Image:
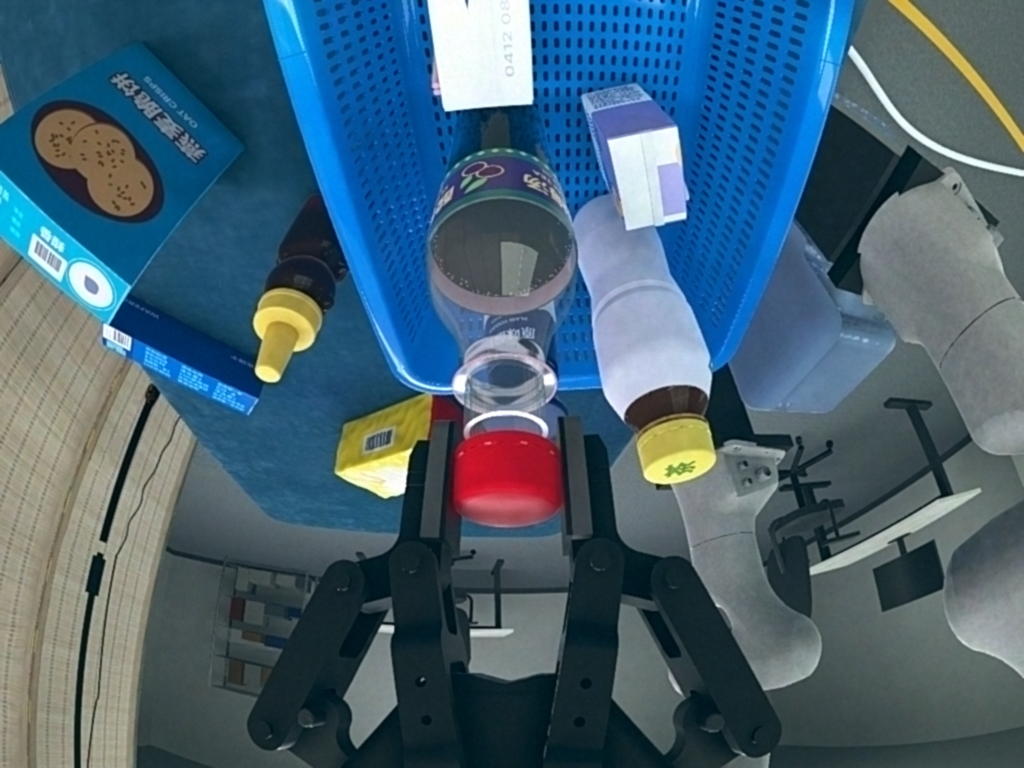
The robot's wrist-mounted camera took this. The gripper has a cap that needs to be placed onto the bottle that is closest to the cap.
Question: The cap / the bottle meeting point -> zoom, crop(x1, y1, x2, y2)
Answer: crop(450, 390, 610, 550)
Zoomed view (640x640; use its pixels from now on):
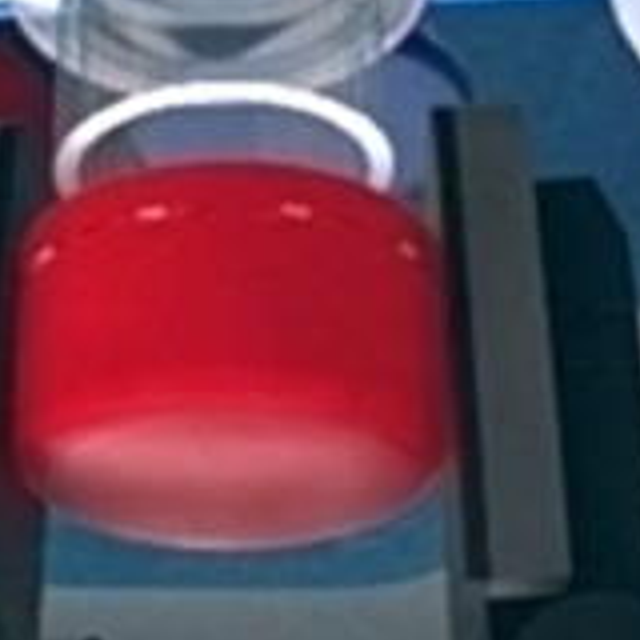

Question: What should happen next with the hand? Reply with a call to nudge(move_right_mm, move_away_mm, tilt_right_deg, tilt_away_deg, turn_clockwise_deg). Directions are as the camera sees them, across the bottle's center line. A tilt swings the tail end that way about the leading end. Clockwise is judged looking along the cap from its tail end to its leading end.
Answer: nudge(-0.3, -3.0, 1, 2, 0)

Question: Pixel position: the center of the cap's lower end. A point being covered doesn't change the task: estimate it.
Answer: (229, 269)

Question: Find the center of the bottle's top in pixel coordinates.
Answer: (223, 175)

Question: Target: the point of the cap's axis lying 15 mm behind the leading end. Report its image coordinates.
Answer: (230, 458)

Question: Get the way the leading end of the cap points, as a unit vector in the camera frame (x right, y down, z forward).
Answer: [-0.01, -0.79, 0.62]

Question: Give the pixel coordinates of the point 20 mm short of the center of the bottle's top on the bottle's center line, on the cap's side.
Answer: (230, 430)

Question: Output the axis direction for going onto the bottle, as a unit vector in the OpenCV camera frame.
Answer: [-0.03, -0.81, 0.59]

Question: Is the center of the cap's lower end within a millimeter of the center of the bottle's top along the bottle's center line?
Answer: No

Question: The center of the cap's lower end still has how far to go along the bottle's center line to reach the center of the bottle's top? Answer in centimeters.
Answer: 0.61 cm

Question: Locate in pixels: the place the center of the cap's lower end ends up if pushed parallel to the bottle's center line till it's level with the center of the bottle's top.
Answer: (228, 195)
